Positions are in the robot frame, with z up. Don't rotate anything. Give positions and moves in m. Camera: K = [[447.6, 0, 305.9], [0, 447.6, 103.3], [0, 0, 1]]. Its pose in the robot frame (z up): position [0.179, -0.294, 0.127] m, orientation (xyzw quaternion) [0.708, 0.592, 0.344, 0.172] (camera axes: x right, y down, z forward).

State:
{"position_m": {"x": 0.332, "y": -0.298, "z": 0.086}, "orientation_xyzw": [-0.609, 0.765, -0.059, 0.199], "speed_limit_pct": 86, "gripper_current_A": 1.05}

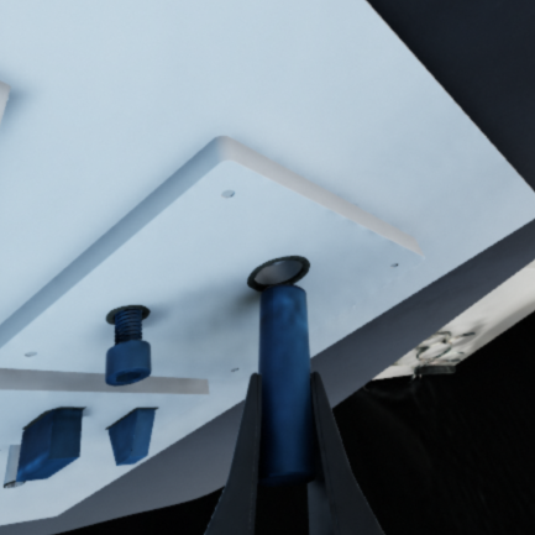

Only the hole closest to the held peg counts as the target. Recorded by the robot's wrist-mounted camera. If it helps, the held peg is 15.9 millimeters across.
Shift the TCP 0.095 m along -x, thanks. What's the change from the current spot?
{"x": -0.095, "y": 0.000, "z": 0.000}
